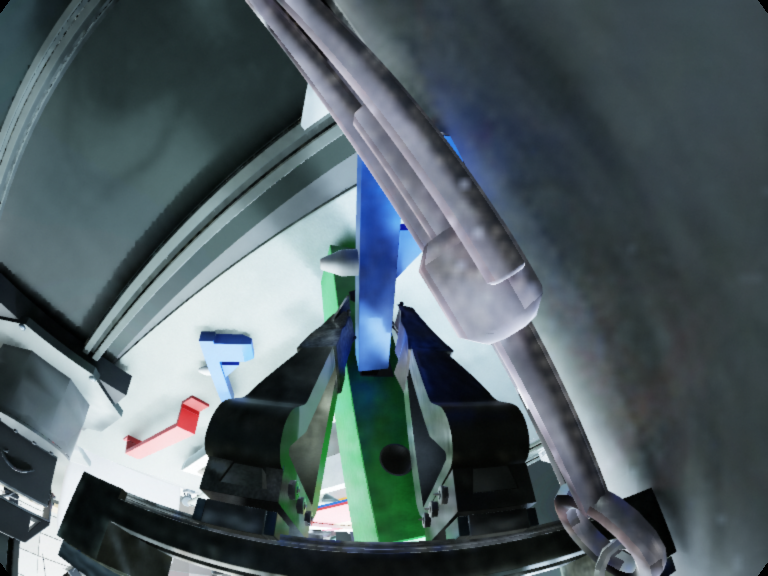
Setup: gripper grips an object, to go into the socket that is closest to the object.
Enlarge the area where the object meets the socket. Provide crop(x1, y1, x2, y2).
crop(300, 270, 450, 420)
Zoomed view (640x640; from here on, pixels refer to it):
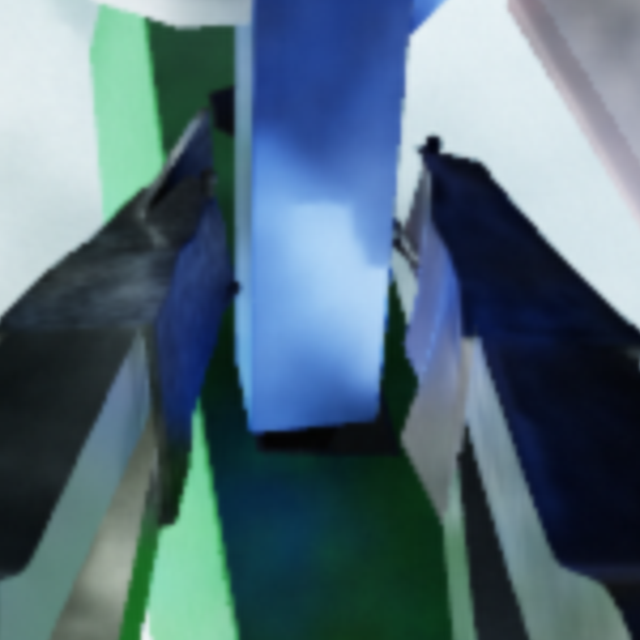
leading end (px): (305, 389)
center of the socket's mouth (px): (318, 402)
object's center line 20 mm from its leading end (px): (310, 254)
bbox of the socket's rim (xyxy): [245, 354, 392, 450]
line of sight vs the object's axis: 44°
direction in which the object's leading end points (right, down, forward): [-0.05, 0.84, 0.55]
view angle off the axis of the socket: 42°
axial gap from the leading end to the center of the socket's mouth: 5 mm
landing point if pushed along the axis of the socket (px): (293, 414)
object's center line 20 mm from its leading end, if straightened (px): (358, 270)
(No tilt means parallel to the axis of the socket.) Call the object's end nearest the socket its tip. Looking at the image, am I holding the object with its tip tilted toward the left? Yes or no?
No
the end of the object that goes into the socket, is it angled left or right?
right
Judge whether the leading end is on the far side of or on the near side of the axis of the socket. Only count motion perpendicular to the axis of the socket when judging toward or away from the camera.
near side
